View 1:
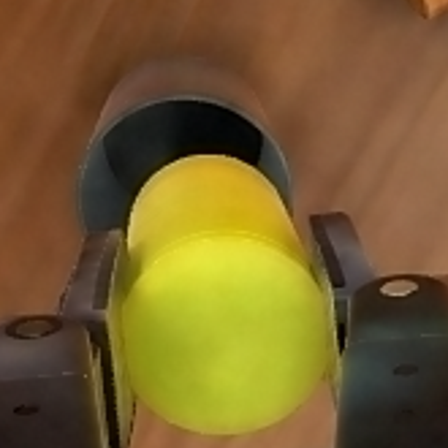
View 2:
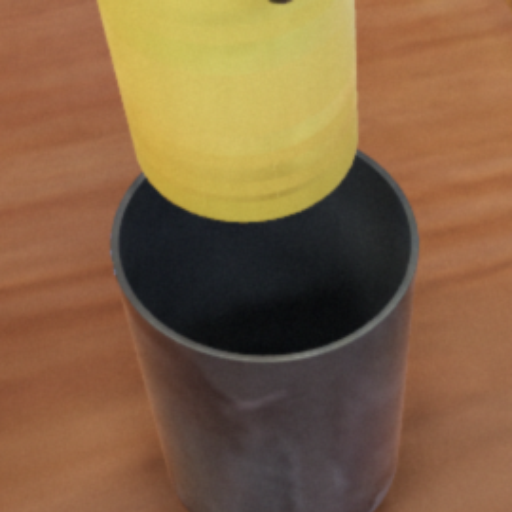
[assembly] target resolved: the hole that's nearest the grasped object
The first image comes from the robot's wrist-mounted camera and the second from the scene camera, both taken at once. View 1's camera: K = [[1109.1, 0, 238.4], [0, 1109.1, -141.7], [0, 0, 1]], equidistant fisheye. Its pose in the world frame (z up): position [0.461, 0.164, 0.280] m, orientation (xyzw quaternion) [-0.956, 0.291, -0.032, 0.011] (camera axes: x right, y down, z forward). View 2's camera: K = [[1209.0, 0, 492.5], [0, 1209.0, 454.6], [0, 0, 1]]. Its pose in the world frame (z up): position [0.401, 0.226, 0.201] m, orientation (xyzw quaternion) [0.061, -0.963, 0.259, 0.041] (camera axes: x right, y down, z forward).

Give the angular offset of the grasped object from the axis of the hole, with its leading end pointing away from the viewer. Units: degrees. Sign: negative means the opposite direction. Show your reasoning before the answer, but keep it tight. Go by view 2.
If it were straight, the grasped object would be seen about 44° from end-on
It's seen about 43° from end-on
Its back end leans 44 - 43 = 1° toward the viewer, so its leading end points away from the viewer
Answer: 1
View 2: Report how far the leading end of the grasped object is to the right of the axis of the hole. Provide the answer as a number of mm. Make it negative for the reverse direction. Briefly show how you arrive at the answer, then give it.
Leading end at (247, 137), hole at (267, 236)
Gap along the axis ≈ 15.4 mm
Pushed straight in, it lands at (254, 213)
Its miss has a component of 10.9 px to the left
Scale that way ≈ 7.0 px/mm
Offset = 10.9 / 7.0 = 1.6 mm
Answer: -1.6
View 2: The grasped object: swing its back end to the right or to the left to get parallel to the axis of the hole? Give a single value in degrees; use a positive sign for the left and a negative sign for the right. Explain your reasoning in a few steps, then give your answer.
Leading end at (247, 137)
20 mm back along its center line: (231, 19)
If it were straight, that would be at (236, 18)
The difference has a component of 5.3 px to the left
At about 8.45 px/mm, that's 5.3 / 8.45 = 0.6 mm
Its back end leans asin(0.6 / 20) = 2° that way, so its leading end points to the right
Answer: -2
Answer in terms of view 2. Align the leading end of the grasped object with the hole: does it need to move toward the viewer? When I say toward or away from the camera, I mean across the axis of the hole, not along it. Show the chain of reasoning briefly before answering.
View 2: leading end at (247, 137), hole at (267, 236)
View 1: leading end at (208, 230), hole at (184, 200)
Let g be the gap along the axis, d the offset away from view 2's camera, and s the offset to the right in view 2
s ≈ -1.6 mm
In view 2 it looks 13.2 mm out along the axis: 0.64 g + 0.77 d + 0.01 s = 13.2
In view 1 it looks 4.2 mm across the axis (right is positive): 0.74 d - 0.68 s = 4.2
Solving: g = 15.6 mm, d = 4.2 mm
Answer: yes
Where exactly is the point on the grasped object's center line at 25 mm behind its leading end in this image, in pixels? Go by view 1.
(214, 268)
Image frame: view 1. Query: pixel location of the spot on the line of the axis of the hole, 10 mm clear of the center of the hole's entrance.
(185, 214)
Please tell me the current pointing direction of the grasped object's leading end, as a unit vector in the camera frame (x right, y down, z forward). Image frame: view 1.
[-0.07, 0.07, 1.00]
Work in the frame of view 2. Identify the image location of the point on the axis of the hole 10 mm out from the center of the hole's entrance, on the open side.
(263, 188)
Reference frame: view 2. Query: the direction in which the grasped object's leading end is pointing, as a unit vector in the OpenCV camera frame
[-0.08, 0.48, 0.87]
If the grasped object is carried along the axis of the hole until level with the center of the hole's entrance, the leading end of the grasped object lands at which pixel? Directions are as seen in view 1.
(206, 208)
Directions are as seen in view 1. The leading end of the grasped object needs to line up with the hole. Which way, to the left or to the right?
left
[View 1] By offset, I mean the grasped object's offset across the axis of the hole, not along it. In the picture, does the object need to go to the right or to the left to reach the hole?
It needs to go to the left.
